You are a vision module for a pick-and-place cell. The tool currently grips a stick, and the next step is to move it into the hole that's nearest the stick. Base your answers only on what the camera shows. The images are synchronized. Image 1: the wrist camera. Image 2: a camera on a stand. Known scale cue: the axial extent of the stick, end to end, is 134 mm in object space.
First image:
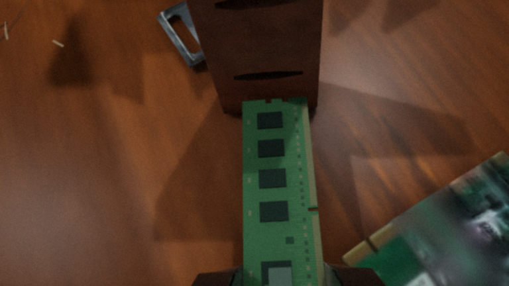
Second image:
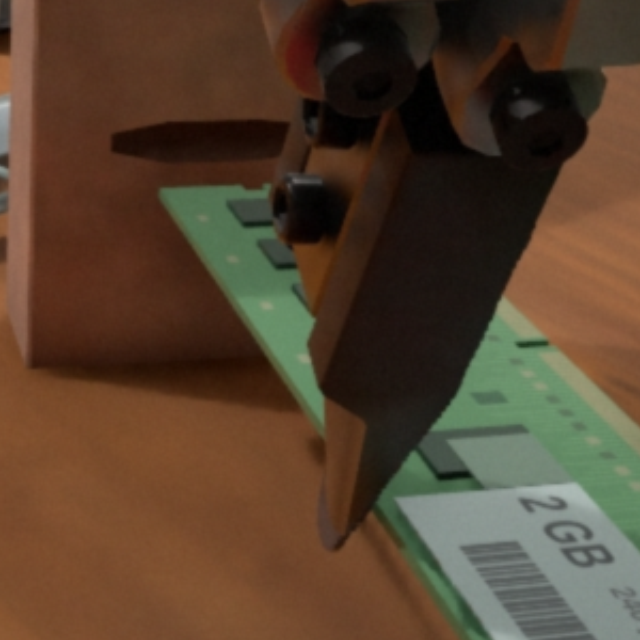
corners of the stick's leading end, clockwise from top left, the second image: [158, 187], [382, 179], [382, 189], [158, 196]
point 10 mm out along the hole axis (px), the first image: [268, 93]
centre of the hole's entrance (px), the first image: [268, 75]
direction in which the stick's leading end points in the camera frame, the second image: [-0.25, -0.34, 0.91]
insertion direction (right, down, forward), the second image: [-0.25, -0.39, 0.89]
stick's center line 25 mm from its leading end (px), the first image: [276, 146]
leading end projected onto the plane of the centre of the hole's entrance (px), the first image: [273, 77]
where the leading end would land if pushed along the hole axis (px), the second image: [248, 155]
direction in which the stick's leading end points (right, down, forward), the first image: [-0.01, -0.87, 0.49]
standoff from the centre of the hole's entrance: 12.1 mm
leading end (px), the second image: [272, 188]
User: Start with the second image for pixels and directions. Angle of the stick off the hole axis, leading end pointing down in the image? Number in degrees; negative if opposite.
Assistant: 3.2
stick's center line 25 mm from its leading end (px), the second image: [327, 255]
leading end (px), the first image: [274, 99]
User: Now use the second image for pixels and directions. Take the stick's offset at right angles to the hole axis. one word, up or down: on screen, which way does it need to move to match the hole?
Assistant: up
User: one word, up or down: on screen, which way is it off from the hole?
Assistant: down
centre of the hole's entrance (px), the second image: [232, 140]
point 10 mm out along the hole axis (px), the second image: [251, 167]
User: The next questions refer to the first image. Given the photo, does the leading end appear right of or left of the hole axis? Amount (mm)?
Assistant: 2.5 mm right
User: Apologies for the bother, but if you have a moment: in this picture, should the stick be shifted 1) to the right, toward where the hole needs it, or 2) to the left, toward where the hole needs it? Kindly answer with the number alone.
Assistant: 2
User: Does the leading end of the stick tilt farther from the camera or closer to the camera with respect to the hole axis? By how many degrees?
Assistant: 3.1 degrees farther
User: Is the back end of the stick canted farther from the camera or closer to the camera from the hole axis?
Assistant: closer
